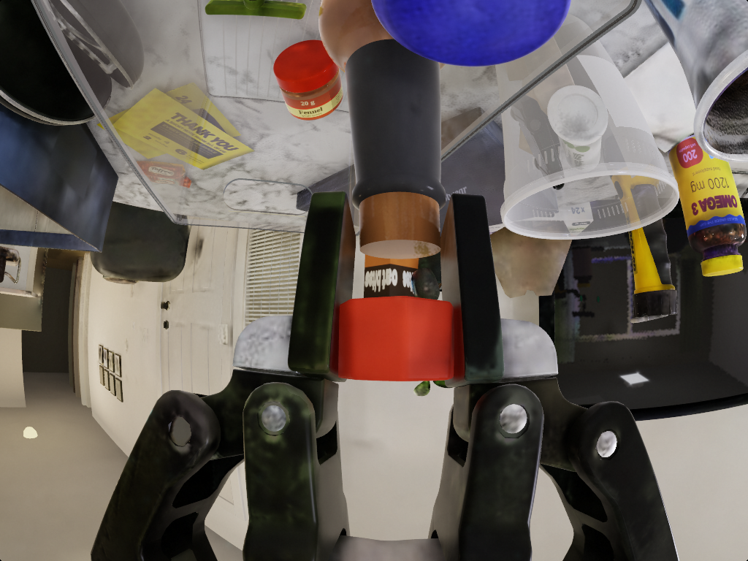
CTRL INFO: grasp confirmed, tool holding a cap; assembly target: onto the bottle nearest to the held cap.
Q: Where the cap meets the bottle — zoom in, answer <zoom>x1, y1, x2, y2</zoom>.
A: <zoom>250, 90, 570, 410</zoom>
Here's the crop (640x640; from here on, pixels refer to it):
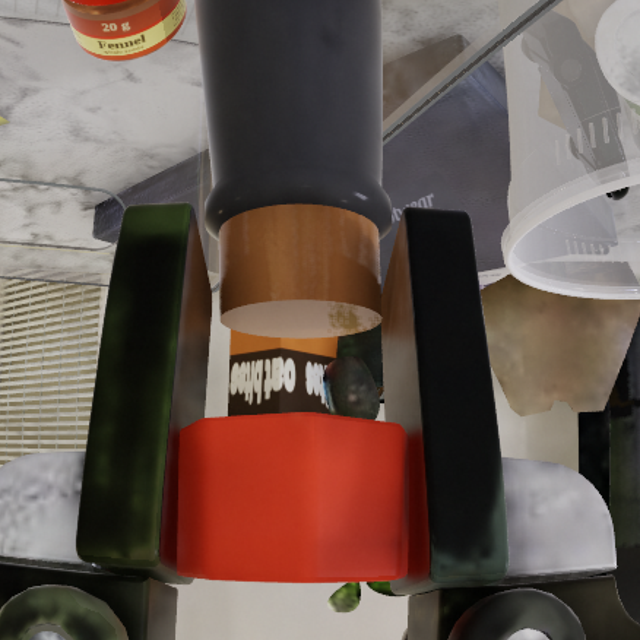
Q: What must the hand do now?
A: Tilt the cap's back end 7.4 degrees away from the camera, pivoting on its leading end. Move the cap 0.9 mm right and 13.1 mm away from the camera. Then push it straight on.
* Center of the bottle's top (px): (300, 321)
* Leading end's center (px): (293, 438)
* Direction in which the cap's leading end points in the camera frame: [0.02, -0.96, 0.27]
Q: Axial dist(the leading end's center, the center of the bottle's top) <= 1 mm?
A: No
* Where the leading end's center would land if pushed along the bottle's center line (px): (293, 292)
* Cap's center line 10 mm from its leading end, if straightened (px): (292, 537)
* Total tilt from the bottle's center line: 7.4 degrees
